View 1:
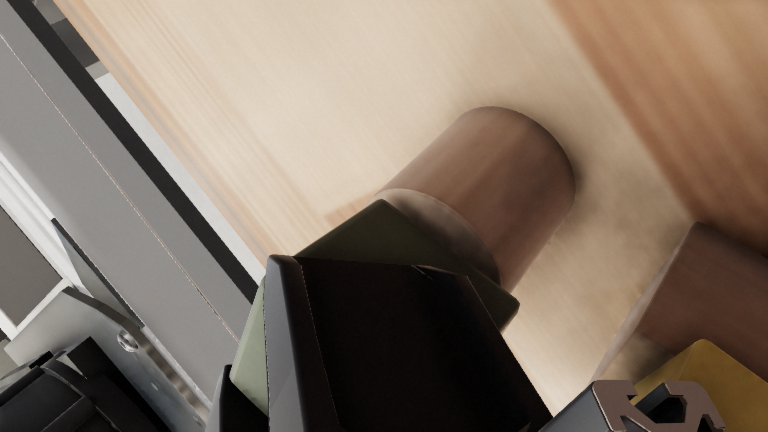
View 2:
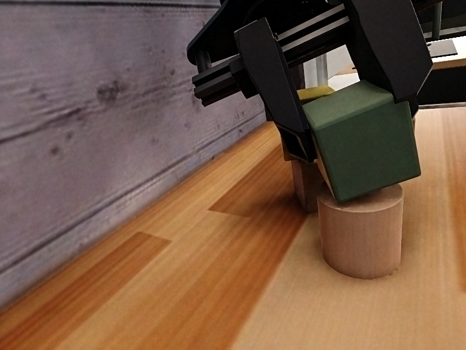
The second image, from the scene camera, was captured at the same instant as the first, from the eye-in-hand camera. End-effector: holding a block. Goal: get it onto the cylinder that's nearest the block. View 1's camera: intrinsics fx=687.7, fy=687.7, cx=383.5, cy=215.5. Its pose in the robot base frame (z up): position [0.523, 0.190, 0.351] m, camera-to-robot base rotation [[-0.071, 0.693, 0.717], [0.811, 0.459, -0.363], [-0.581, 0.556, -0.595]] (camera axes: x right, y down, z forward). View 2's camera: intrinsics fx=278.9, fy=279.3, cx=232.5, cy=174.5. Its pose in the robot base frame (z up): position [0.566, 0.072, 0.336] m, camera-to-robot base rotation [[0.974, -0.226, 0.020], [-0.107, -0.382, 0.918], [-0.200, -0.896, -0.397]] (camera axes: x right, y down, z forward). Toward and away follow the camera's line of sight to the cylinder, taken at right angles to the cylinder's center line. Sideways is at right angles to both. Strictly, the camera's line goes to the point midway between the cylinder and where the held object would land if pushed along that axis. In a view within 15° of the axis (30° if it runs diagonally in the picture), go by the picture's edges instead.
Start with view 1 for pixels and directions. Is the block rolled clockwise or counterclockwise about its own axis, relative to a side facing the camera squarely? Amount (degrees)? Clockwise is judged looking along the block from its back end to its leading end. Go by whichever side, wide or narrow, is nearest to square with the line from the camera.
counterclockwise, 11°

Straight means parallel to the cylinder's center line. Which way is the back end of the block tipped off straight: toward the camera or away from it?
The back end is tipped toward the camera.

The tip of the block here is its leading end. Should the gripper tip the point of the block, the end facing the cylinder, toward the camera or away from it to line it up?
Toward the camera

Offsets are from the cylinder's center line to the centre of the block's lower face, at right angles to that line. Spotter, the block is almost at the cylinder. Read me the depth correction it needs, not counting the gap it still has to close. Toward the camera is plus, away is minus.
+2 mm

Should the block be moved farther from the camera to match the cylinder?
No
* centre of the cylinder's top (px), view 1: (426, 261)
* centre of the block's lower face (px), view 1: (418, 302)
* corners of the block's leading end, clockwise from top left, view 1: (379, 193), (527, 304), (454, 401), (330, 300)
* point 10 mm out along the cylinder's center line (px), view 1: (392, 299)
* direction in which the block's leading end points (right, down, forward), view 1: [0.54, -0.40, 0.74]
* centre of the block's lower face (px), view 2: (363, 171)
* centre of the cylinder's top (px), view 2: (357, 189)
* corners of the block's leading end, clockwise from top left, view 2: (318, 168), (384, 144), (424, 175), (337, 204)
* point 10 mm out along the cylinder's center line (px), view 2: (357, 164)
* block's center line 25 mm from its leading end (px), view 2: (344, 107)
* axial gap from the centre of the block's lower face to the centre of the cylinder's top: 0.005 m
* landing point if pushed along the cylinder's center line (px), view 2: (363, 184)
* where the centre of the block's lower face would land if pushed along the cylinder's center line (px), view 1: (436, 281)
